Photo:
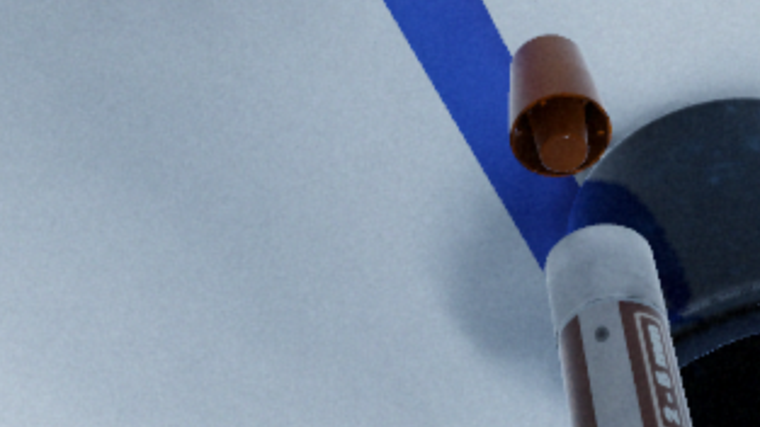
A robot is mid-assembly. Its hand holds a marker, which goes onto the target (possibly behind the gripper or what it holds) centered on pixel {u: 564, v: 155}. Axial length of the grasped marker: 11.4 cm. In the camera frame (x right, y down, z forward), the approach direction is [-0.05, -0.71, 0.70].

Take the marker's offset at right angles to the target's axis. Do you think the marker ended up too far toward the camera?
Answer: No
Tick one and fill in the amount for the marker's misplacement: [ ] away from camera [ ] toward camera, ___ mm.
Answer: Away from camera, 4 mm
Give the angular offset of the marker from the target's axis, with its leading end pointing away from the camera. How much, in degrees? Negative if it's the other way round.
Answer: -2.4
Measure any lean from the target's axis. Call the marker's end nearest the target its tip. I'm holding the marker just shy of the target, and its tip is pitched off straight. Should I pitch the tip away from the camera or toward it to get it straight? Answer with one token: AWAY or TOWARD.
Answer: AWAY
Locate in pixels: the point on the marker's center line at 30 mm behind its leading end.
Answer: (625, 403)
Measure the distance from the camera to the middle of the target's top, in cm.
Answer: 22.1 cm
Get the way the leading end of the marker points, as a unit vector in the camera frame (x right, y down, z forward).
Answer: [-0.06, -0.74, 0.67]
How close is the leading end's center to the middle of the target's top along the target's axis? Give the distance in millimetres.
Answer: 25 mm
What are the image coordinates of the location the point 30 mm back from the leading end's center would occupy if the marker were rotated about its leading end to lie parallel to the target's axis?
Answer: (625, 397)
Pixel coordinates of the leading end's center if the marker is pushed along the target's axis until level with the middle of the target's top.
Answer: (579, 169)
